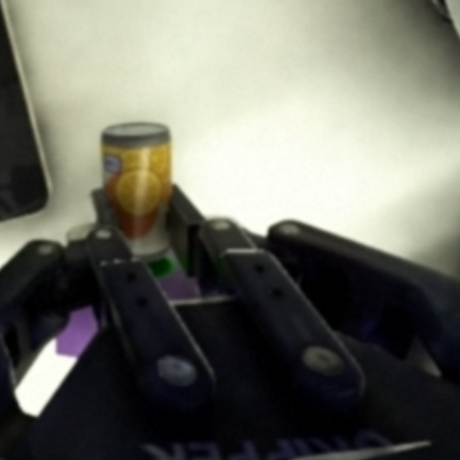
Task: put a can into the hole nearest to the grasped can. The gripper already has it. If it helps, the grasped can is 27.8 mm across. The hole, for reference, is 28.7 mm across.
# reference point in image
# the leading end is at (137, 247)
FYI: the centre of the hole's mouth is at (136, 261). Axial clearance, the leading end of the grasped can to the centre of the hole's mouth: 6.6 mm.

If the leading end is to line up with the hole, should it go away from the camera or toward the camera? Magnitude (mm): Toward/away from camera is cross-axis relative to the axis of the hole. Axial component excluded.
0 mm
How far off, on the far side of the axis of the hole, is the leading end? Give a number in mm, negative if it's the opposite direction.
0
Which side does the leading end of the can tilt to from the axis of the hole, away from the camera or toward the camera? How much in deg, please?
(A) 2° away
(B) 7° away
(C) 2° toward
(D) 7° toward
B
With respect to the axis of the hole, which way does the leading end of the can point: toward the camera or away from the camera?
away
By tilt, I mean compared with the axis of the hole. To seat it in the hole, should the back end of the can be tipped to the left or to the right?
right
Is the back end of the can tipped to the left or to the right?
left
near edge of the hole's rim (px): (135, 276)
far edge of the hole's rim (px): (137, 249)
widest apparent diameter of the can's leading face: 65 px
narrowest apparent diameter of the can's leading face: 30 px
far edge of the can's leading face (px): (138, 233)
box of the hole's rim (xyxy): [103, 248, 171, 276]
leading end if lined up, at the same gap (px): (137, 246)
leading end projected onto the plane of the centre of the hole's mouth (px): (137, 261)
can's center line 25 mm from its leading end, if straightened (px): (140, 189)
